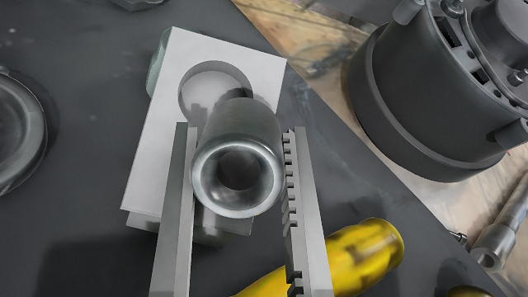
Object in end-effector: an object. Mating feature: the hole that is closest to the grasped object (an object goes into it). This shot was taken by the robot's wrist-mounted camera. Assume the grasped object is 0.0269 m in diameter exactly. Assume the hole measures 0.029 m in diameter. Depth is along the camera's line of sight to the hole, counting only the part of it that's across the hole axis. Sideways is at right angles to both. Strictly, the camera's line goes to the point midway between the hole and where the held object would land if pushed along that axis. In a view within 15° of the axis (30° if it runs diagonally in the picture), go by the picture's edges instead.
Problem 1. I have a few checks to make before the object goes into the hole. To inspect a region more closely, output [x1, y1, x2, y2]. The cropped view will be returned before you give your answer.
[120, 0, 370, 250]
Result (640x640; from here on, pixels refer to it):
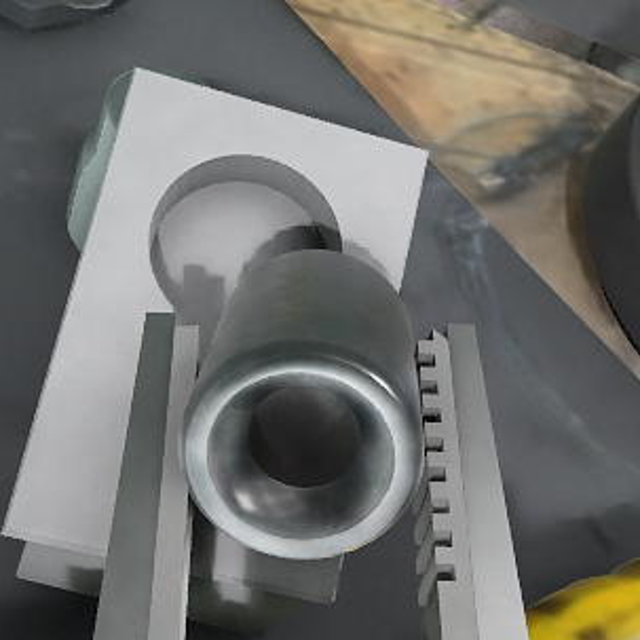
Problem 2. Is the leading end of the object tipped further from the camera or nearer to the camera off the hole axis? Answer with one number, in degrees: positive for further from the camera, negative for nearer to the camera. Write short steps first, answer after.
Leading end at (316, 342)
30 mm back along its center line: (303, 439)
If it were straight, that would be at (356, 284)
The difference has a component of 150.8 px nearer to the camera
At about 8.67 px/mm, that's 150.8 / 8.67 = 17.4 mm
Its rear end leans asin(17.4 / 30) = 35° that way, so its leading end points further from the camera
Answer: 35
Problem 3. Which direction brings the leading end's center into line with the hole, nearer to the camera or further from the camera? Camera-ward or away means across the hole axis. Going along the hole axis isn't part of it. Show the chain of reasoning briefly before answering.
Leading end at (316, 342), hole at (247, 246)
Gap along the axis ≈ 9.7 mm
Pushed straight in, it lands at (306, 356)
Its miss has a component of 77.2 px nearer to the camera
Scale that way ≈ 6.44 px/mm
Offset = 77.2 / 6.44 = 12.0 mm
Answer: Further
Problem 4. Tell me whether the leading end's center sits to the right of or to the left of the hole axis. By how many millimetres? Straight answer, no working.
14.7 mm right
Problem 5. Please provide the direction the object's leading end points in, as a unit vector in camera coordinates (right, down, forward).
[0.00, -0.40, 0.92]
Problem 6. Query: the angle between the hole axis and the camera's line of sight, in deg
18
